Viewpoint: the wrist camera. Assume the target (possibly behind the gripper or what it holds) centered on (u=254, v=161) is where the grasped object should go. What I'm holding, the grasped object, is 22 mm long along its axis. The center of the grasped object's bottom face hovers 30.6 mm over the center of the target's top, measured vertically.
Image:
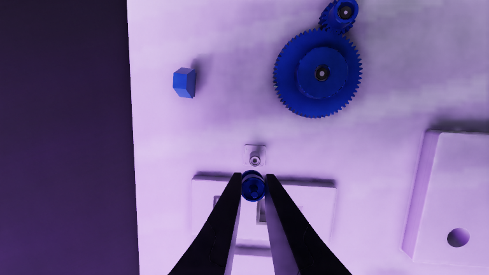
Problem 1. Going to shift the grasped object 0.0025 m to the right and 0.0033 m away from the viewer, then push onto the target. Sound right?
No. That move goes the wrong way. Tilt the grasped object's back end 5° to the left and 5° away from the viewer, pivoting on its leading end. Shift the grasped object 0.0025 m to the right and 0.0033 m toward the viewer. Then guide it straight on.

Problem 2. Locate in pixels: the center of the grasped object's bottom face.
(251,181)

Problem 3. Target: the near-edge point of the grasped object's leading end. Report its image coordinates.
(251,169)

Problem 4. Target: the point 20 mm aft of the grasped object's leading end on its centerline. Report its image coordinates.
(254,193)

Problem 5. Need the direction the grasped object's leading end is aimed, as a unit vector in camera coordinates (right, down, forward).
[-0.04, -0.09, 1.00]

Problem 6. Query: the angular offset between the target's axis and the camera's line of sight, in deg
17°

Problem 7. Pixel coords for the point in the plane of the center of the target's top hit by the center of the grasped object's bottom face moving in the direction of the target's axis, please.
(251,165)

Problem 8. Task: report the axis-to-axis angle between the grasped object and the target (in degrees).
7°
